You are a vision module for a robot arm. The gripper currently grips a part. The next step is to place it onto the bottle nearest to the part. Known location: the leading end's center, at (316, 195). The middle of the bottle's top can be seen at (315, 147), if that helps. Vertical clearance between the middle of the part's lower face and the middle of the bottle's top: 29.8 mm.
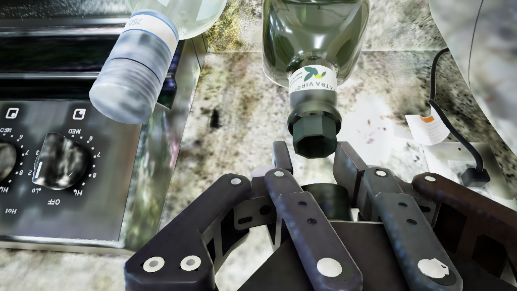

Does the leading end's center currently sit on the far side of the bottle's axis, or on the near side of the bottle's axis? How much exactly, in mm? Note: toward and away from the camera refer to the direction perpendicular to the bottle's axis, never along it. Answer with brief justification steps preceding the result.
Leading end at (316, 195), bottle at (315, 147)
Gap along the axis ≈ 29.8 mm
Pushed straight on, it lands at (314, 147)
Its miss has a component of 0.2 px to the far side
Scale that way ≈ 1.0 px/mm
Offset = 0.2 / 1.0 = 0.2 mm
So: far side, 0.2 mm
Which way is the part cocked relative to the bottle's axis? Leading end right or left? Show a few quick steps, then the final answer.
Leading end at (316, 195)
10 mm back along its center line: (319, 214)
If it were straight, that would be at (317, 214)
The difference has a component of 1.7 px right
At about 2.08 px/mm, that's 1.7 / 2.08 = 0.8 mm
Its back end leans asin(0.8 / 10) = 5° that way, so its leading end points left
So: left
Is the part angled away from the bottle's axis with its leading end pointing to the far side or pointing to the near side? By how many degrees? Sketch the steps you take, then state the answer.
If it were straight, the part would be seen about 65° from end-on
It's seen about 68° from end-on
Its back end leans 68 - 65 = 3° to the far side, so its leading end points to the near side
So: near side, 3°
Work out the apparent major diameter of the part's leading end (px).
62 px
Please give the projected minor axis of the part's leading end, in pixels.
24 px
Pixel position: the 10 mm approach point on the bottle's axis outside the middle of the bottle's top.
(315, 162)
